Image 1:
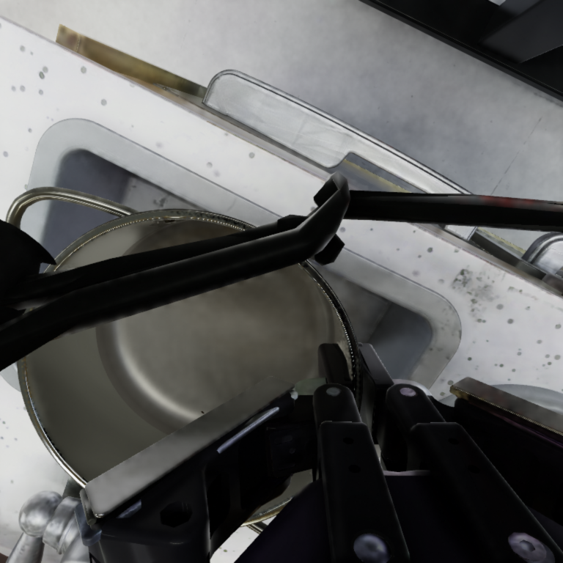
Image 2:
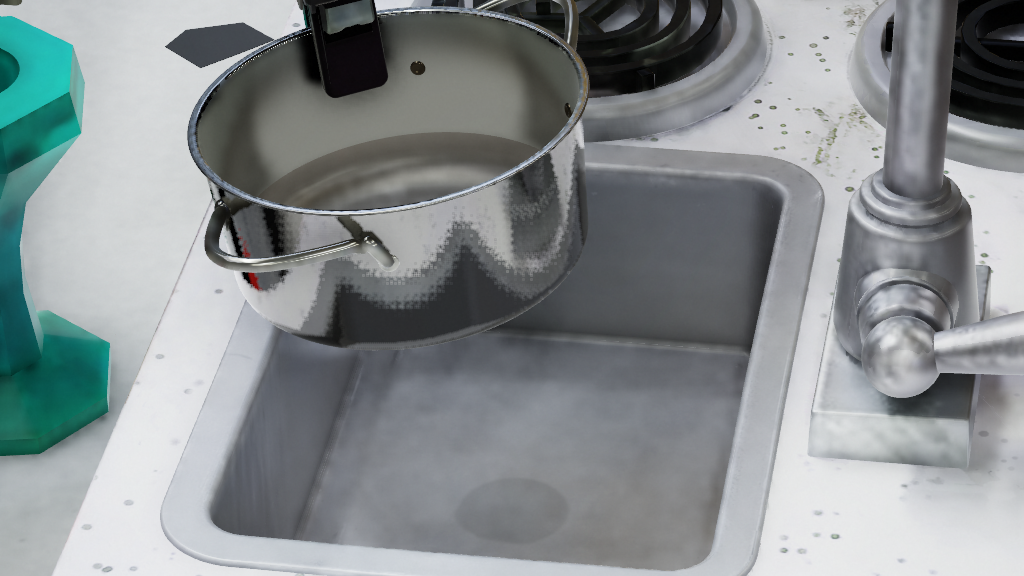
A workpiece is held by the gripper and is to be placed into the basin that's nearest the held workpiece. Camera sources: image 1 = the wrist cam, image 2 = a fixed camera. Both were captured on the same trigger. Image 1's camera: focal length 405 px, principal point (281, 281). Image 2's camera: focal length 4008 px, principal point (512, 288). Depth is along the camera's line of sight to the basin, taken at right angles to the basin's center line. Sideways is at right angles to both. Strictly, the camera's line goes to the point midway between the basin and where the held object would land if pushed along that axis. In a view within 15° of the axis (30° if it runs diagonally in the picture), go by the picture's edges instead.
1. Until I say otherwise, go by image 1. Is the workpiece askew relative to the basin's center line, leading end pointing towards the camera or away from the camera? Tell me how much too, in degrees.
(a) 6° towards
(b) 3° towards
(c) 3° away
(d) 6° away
d

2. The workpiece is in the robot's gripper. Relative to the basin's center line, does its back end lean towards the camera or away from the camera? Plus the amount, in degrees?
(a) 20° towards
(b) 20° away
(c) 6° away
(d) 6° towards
d

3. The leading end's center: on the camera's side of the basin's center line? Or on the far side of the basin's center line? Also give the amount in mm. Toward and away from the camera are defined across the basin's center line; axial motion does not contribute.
32.8 mm to the camera's side

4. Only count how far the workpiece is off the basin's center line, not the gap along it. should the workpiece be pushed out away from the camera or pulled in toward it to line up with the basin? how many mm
pushed out away from the camera, 32.8 mm
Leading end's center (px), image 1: (221, 329)
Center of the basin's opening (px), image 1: (204, 350)
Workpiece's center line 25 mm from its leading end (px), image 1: (208, 348)
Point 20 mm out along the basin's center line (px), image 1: (193, 367)
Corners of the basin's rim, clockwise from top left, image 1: (63, 137), (445, 325), (312, 514), (6, 370)
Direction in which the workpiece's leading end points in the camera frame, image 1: [0.08, -0.24, 0.97]
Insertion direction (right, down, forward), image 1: [0.13, -0.33, 0.94]
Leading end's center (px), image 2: (414, 264)
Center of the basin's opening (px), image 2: (511, 343)
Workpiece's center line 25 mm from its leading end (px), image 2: (403, 200)
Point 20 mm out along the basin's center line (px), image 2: (509, 293)
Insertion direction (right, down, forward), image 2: [0.03, 0.83, 0.56]
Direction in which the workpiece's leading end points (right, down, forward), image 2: [0.13, 0.83, 0.54]
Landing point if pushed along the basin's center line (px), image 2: (417, 327)
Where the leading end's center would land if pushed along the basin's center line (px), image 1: (232, 310)
